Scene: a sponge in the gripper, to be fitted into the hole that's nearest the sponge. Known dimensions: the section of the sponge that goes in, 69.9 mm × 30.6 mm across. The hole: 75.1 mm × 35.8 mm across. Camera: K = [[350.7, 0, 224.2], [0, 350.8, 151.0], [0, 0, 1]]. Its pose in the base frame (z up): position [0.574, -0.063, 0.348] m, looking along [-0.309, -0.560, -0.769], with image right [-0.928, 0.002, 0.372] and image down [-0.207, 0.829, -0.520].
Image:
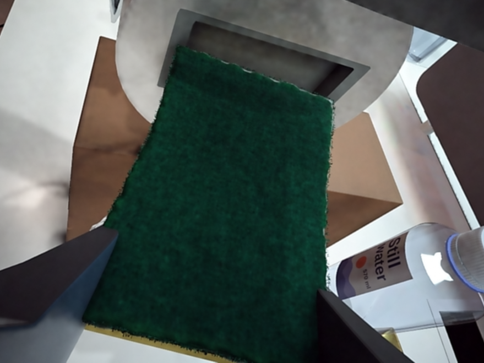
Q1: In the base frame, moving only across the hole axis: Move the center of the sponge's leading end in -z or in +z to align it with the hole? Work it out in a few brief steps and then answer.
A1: Move right ≈ 7.8 mm, along [-0.85, -0.05, 0.53]
Move away from the camera ≈ -0.8 mm, along [-0.52, -0.03, -0.85]
z: 7.8 × 0.53 + -0.8 × -0.85 = 4.8 mm
So: +z
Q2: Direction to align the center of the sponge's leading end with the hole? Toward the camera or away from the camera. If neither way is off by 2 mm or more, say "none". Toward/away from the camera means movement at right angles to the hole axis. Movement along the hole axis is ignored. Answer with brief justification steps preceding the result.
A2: Leading end at (246, 93), hole at (262, 76)
Gap along the axis ≈ 7.7 mm
Pushed straight in, it lands at (245, 80)
Its miss has a component of 1.3 px away from the camera
Scale that way ≈ 1.57 px/mm
Offset = 1.3 / 1.57 = 0.8 mm
So: none
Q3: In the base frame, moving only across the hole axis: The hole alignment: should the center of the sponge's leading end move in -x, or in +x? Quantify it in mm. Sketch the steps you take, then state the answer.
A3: Move right ≈ 7.8 mm, along [-0.85, -0.05, 0.53]
Move away from the camera ≈ -0.8 mm, along [-0.52, -0.03, -0.85]
x: 7.8 × -0.85 + -0.8 × -0.52 = -6.2 mm
So: 6.2 mm -x
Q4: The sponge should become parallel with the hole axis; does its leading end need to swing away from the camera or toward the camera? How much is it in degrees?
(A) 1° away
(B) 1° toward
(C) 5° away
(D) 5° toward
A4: D
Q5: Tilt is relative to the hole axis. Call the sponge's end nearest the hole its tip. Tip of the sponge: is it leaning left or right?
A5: Right.
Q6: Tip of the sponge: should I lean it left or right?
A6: Left.
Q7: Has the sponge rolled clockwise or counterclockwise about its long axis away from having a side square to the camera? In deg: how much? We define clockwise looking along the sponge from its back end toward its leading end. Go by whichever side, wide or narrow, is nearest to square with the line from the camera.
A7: 10° clockwise
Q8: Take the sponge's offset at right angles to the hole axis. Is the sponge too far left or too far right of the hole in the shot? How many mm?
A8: Left, 7.8 mm
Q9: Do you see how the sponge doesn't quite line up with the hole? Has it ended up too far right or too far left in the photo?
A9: It's ended up too far left.
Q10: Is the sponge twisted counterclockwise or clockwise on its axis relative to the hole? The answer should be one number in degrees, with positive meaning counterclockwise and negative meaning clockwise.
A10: 6
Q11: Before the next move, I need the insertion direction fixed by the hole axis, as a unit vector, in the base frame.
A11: [0.06, -1.00, 0.00]
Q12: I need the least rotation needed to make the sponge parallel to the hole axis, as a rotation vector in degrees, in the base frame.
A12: [3, 0, 14]
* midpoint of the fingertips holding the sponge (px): (211, 260)
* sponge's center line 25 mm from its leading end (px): (237, 137)
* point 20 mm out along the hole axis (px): (267, 111)
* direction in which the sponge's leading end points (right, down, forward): [0.19, -0.80, 0.56]
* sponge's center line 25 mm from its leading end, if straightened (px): (252, 140)
